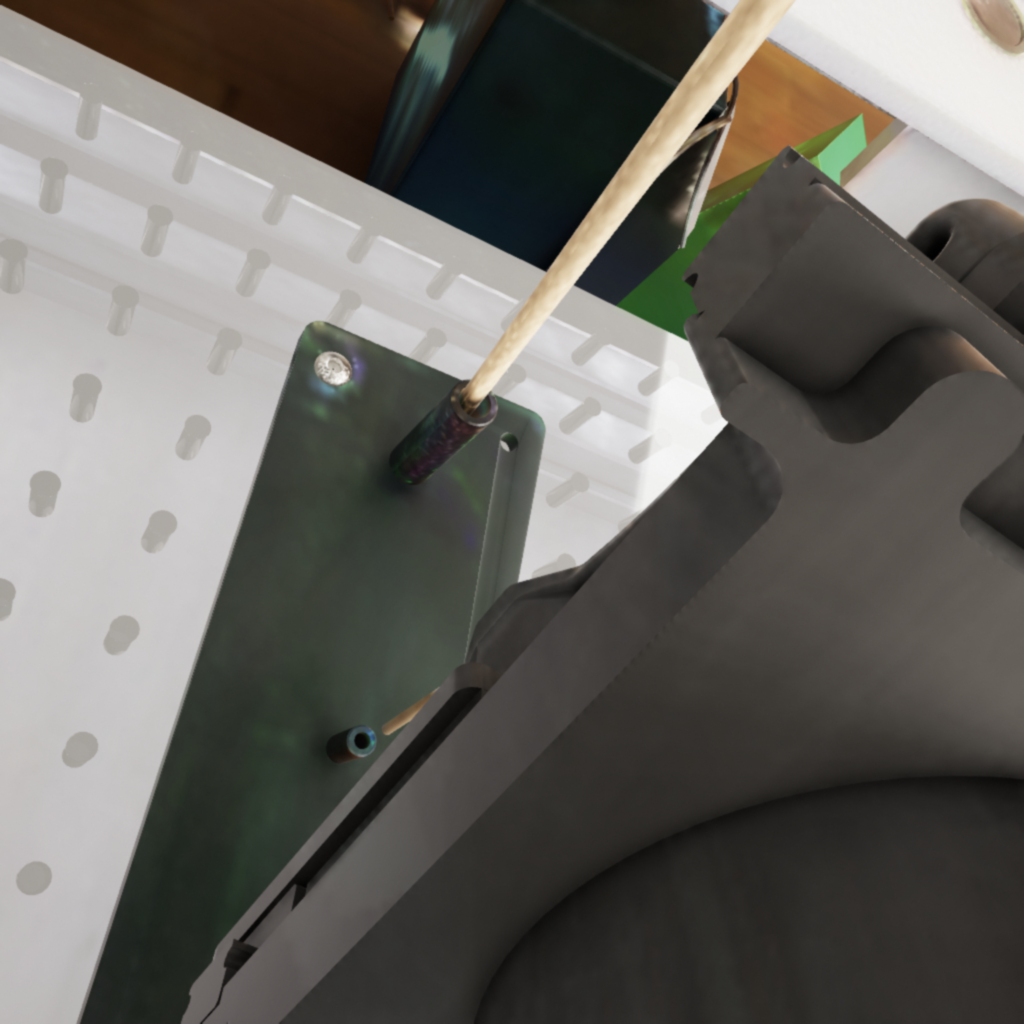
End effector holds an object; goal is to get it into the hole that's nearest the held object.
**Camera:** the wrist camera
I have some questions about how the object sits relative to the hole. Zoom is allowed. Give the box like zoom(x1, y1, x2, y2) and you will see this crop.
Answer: zoom(320, 660, 440, 780)
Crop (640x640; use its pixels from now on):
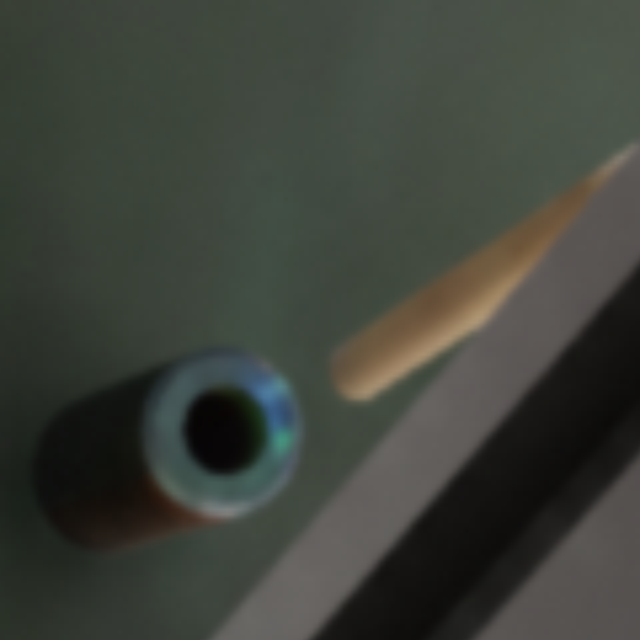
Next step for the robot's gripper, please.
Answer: Swing the object's rear end 7° down in the image and 9° toward the camera, pivoting on its leading end. Shift the object 4.6 mm toward the camera. Then guide it straight in.
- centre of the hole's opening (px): (225, 430)
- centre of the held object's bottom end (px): (352, 372)
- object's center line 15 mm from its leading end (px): (534, 252)
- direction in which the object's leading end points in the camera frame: [-0.53, 0.45, 0.71]
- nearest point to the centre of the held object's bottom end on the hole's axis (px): (247, 422)
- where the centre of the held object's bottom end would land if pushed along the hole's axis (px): (330, 380)
